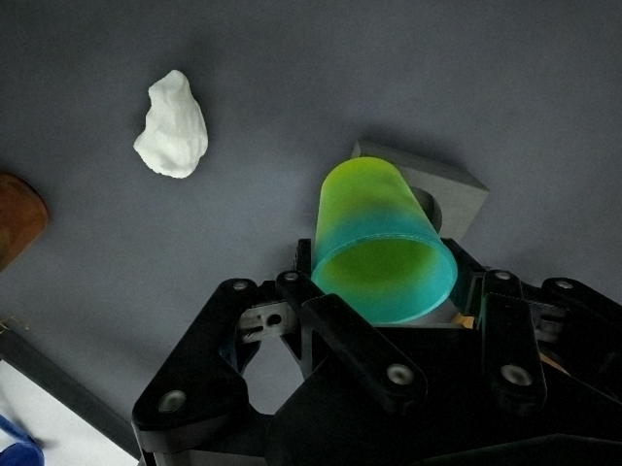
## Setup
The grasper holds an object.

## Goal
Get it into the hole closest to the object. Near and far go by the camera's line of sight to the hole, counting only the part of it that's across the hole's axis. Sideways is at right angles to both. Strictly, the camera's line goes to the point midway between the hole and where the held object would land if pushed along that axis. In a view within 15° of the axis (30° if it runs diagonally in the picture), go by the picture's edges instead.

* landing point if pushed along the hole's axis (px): [360, 187]
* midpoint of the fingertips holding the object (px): [370, 250]
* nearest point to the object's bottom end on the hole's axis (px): [401, 229]
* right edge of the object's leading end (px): [402, 179]

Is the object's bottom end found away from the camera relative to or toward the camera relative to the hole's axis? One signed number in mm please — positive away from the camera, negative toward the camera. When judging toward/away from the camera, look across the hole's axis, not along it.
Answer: -33.9

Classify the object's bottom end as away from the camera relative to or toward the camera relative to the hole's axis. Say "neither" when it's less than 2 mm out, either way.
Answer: toward
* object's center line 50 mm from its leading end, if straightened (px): [368, 230]
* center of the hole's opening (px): [399, 224]
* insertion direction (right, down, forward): [0.07, -0.49, 0.87]
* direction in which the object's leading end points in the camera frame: [0.00, -0.67, 0.74]

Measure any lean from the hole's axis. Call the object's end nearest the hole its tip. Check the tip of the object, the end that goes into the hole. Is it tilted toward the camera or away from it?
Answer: Toward the camera
